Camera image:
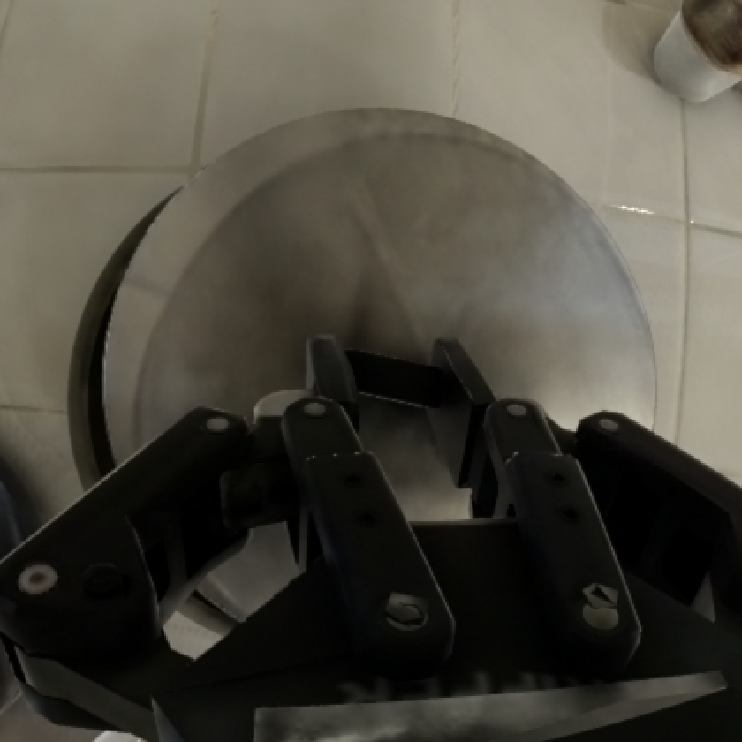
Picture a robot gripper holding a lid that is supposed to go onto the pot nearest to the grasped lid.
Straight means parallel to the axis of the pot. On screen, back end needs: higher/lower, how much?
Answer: Lower, 2°

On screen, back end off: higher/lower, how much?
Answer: Higher, 2°

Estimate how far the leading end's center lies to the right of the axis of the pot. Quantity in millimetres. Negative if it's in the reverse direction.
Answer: 20.5

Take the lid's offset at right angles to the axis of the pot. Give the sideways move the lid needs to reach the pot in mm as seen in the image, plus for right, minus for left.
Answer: -20.5 mm

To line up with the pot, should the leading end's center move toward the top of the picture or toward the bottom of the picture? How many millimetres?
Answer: Down, 7.1 mm

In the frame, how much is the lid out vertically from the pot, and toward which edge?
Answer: 7.1 mm, toward the top edge

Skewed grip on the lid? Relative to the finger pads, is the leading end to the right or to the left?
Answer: Right

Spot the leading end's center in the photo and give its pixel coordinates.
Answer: [384, 382]

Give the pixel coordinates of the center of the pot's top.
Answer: [318, 404]

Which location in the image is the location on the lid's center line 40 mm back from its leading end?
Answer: [392, 379]

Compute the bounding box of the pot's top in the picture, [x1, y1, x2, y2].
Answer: [66, 144, 575, 657]

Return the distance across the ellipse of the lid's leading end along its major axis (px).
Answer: 556 px

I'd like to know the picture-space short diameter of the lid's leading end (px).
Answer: 543 px

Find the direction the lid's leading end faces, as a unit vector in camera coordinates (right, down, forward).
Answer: [0.12, 0.00, 0.99]

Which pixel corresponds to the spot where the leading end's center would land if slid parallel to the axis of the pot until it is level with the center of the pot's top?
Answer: [382, 382]

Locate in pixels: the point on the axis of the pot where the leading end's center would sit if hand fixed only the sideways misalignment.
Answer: [316, 406]
